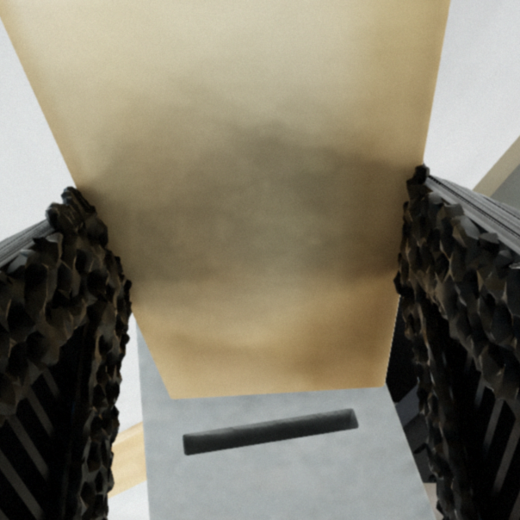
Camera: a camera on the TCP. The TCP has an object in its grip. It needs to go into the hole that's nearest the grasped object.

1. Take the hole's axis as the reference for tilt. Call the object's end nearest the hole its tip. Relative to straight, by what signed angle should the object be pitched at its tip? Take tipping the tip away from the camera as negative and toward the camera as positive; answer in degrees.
+5°
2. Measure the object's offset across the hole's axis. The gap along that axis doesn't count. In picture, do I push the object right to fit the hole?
No
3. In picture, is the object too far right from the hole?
Yes
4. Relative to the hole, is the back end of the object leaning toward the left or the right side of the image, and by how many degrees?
Toward the left side, 5 degrees
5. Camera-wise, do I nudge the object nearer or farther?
farther
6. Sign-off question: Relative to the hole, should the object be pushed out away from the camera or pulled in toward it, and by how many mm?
Out away from the camera, 7.0 mm
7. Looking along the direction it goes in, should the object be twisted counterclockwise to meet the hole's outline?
Yes.
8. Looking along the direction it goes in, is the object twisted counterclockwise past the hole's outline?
No.
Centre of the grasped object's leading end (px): (276,383)
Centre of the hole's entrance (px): (271,431)
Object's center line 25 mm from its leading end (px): (267,319)
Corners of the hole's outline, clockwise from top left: (182,434), (353,407), (359,427), (184,456)
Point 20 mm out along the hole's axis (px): (272,391)
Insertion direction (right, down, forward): [0.00, 0.62, 0.78]
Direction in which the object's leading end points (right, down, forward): [0.09, 0.55, 0.83]
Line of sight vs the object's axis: 29°
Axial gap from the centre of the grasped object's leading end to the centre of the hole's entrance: 34.0 mm
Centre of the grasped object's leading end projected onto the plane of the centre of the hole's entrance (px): (273,454)
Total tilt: 7°
